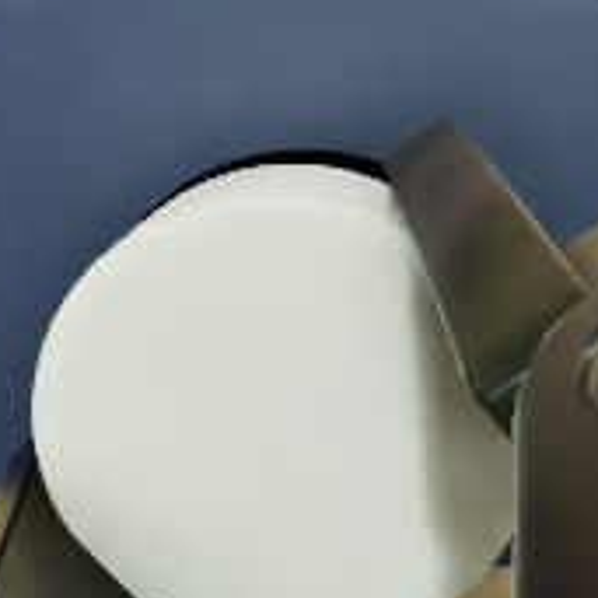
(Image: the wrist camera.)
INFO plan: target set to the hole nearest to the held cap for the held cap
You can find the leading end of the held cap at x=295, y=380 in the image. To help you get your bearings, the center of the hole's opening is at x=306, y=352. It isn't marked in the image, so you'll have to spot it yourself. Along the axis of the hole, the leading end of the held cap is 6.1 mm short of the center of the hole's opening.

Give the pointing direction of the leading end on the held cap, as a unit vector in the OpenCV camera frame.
[0.11, -0.40, 0.91]

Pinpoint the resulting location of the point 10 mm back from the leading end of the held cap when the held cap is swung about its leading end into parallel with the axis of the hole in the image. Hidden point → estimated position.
x=292, y=439

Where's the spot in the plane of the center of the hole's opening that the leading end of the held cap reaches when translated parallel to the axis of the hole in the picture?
x=297, y=350

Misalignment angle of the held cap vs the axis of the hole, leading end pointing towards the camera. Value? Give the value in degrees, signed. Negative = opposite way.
-9

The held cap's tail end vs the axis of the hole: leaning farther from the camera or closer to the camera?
Closer

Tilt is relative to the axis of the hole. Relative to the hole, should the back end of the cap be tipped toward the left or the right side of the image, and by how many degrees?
Toward the right side, 4 degrees
